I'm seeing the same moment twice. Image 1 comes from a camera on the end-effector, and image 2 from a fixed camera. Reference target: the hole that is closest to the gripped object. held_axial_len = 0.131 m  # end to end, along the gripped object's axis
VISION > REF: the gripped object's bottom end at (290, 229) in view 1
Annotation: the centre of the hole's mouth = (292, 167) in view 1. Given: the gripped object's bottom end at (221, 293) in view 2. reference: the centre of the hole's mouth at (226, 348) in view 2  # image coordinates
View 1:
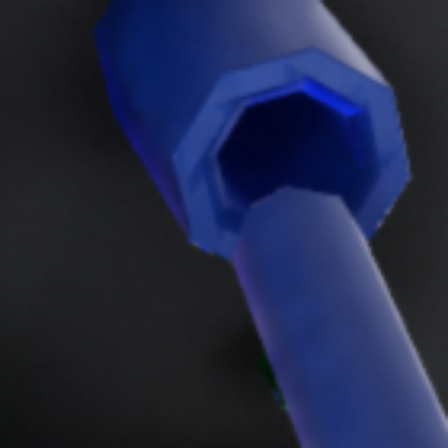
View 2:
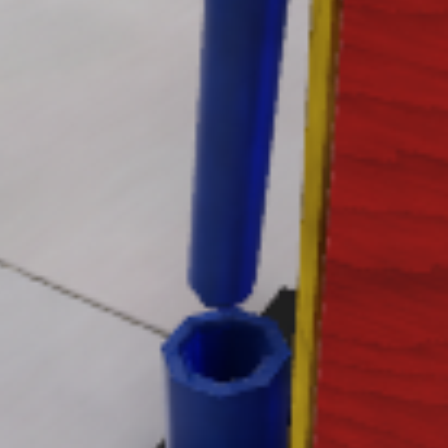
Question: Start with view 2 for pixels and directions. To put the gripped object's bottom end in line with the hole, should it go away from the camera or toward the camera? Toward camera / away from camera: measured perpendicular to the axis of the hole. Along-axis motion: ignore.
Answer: away

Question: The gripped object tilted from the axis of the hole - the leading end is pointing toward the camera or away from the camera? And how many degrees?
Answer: away, 4°

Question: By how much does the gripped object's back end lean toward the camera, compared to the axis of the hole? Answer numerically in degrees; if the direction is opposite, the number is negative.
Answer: +4

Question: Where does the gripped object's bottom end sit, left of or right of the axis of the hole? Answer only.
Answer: left

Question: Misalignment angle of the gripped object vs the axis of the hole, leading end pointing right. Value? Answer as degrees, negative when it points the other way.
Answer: -4

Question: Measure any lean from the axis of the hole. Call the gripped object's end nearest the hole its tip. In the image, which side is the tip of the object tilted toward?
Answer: Left

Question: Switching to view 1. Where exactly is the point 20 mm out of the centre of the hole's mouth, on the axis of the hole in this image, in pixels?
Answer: (360, 265)

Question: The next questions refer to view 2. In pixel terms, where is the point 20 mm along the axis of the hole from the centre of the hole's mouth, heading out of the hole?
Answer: (226, 244)

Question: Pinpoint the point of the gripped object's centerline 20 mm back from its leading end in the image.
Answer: (231, 182)

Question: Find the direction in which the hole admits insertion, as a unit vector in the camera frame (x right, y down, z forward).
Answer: [-0.13, 0.79, 0.60]

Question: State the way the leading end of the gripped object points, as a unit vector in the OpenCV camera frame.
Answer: [-0.21, 0.75, 0.63]

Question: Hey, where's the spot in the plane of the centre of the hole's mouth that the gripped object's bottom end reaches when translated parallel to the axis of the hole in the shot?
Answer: (221, 367)

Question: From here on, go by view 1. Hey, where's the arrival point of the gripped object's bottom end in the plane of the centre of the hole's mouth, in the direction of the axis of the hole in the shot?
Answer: (243, 160)

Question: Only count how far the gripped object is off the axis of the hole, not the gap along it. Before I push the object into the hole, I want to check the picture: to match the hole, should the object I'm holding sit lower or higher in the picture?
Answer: lower

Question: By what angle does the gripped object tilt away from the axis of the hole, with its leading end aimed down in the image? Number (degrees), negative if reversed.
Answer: -4
